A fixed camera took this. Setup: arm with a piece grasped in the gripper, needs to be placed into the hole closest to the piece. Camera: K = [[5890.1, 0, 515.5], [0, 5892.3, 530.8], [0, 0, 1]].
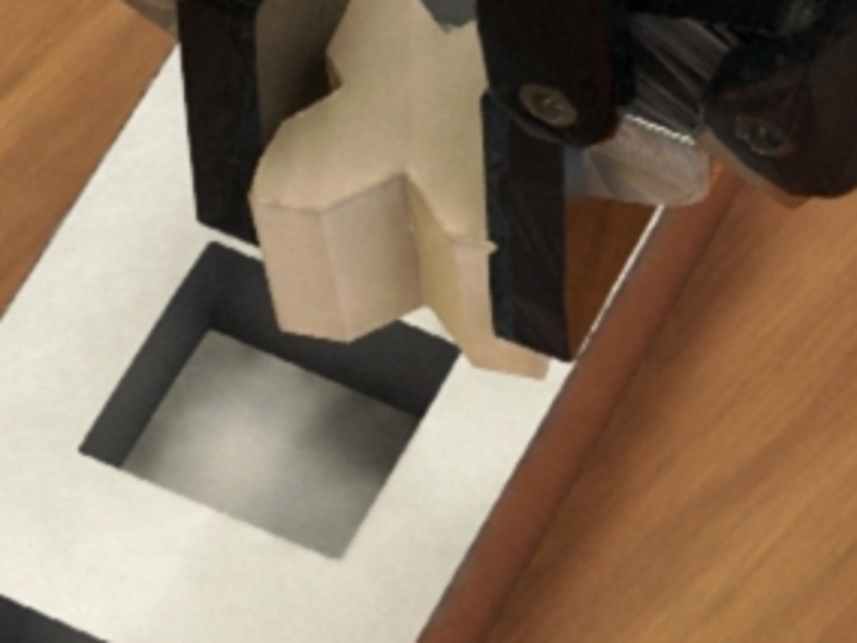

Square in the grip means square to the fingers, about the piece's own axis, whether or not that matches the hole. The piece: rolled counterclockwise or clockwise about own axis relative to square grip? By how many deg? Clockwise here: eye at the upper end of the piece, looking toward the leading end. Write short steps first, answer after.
Across its leading end, its midline runs from (314, 212) to (579, 265)
Square in the fingers, that would run from (322, 191) to (570, 287)
So it's rolled about 11° counterclockwise
Answer: counterclockwise, 11 degrees
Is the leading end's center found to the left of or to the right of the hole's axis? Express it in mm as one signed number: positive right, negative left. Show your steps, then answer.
Leading end at (446, 239), hole at (271, 399)
Gap along the axis ≈ 26.6 mm
Pushed straight in, it lands at (433, 405)
Its miss has a component of 162.1 px right
Scale that way ≈ 10.98 px/mm
Offset = 162.1 / 10.98 = 14.8 mm
Answer: +14.8
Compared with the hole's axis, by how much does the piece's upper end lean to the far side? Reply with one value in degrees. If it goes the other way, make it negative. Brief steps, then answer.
Leading end at (446, 239)
20 mm back along its center line: (428, 129)
If it were straight, that would be at (455, 104)
The difference has a component of 24.4 px to the near side
At about 9.63 px/mm, that's 24.4 / 9.63 = 2.5 mm
Its upper end leans asin(2.5 / 20) = 7° that way, so its leading end points to the far side
Answer: -7
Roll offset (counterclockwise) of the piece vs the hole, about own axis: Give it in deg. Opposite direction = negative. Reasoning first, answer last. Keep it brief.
Across its leading end, its midline runs from (314, 212) to (579, 265)
Matched to the hole, that would run from (323, 190) to (570, 287)
So it's rolled about 11° counterclockwise
Answer: +11
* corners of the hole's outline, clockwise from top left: (208, 237), (465, 347), (338, 565), (75, 450)
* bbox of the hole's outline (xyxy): [75, 237, 465, 565]
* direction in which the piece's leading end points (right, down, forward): [0.06, 0.42, 0.91]
